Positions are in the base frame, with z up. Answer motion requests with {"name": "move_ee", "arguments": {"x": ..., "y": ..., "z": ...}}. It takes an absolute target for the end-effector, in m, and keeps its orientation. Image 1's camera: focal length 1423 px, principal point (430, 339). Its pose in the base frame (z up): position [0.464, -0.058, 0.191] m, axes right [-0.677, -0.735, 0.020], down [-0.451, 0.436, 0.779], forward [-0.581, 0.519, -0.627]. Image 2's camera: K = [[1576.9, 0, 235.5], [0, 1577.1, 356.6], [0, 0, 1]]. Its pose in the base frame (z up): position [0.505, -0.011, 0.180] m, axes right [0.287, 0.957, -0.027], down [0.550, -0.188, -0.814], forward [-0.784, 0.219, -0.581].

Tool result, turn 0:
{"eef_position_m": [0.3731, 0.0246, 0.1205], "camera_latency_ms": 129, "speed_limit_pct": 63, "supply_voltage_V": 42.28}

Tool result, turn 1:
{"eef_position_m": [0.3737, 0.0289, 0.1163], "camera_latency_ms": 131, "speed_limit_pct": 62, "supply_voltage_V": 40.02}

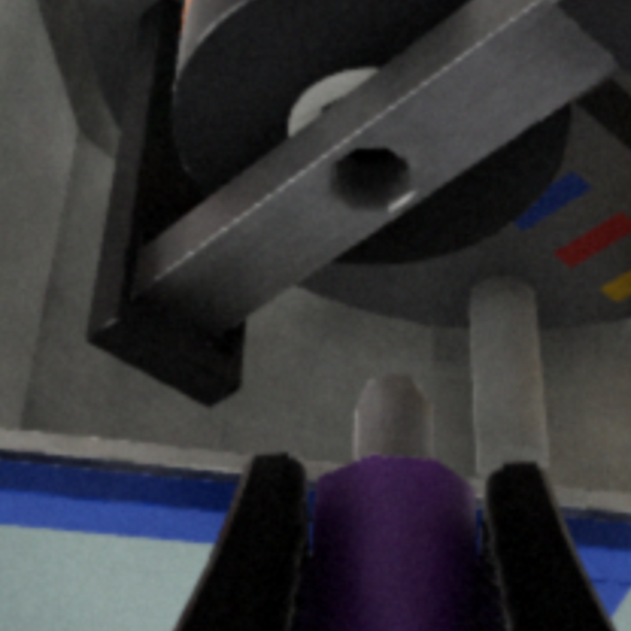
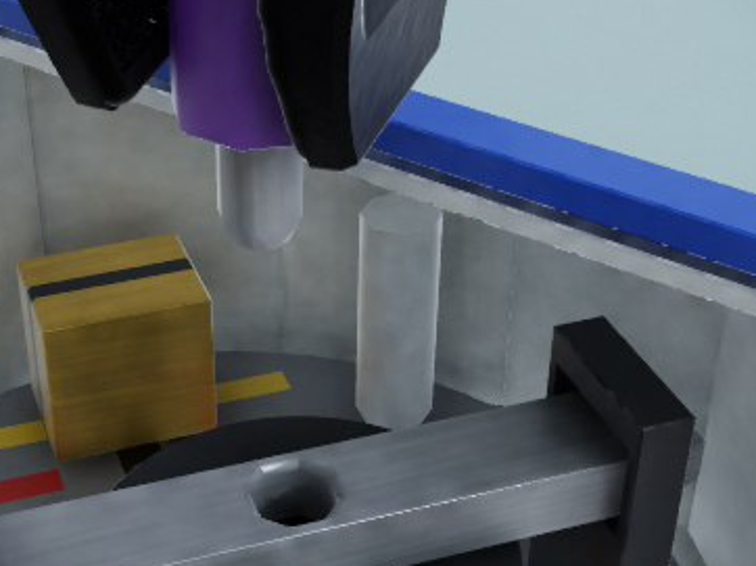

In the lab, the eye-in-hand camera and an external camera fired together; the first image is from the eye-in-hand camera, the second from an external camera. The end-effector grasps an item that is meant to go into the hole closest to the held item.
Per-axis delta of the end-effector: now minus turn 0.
[0.0006, 0.0043, -0.0042]
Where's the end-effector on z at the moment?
0.1163 m
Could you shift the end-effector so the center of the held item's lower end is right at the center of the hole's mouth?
{"name": "move_ee", "arguments": {"x": 0.3738, "y": 0.0324, "z": 0.0821}}
